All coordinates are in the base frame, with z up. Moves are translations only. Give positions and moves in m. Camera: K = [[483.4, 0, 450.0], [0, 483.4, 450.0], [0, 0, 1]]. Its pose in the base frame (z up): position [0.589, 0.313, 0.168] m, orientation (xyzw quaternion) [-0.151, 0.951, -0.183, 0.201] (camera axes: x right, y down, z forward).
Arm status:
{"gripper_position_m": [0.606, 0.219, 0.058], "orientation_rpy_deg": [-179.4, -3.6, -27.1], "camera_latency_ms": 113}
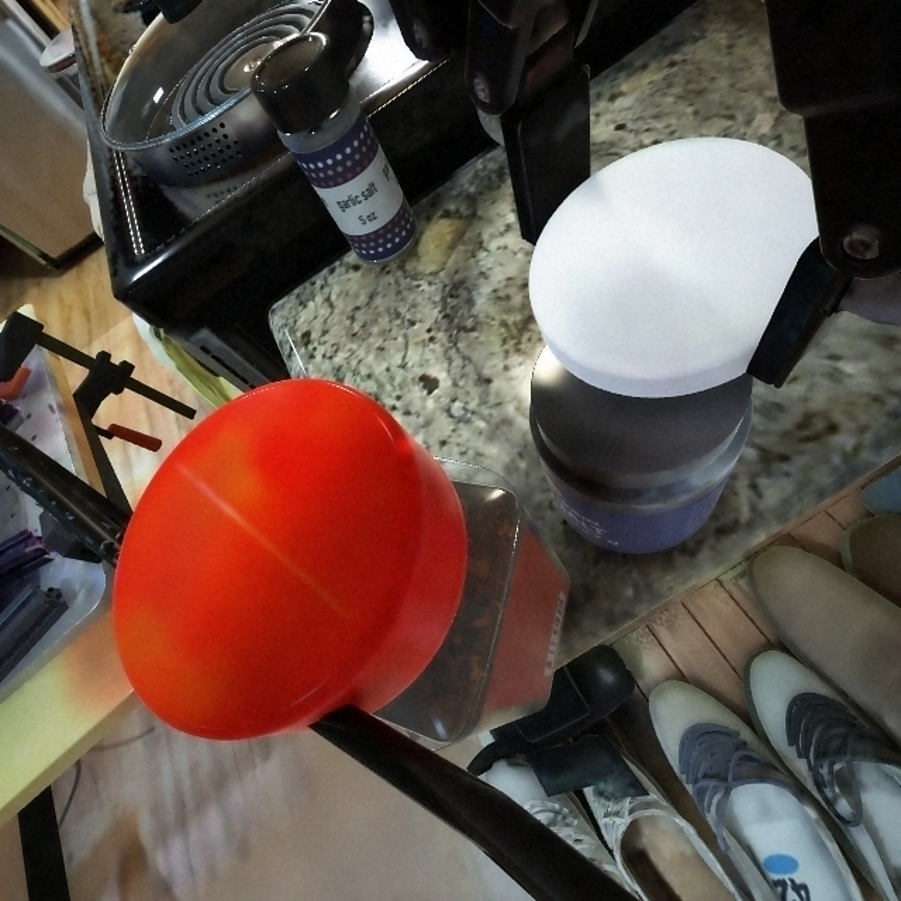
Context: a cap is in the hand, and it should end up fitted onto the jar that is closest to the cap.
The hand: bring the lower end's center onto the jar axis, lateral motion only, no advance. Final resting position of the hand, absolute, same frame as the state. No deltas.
[0.609, 0.238, 0.058]
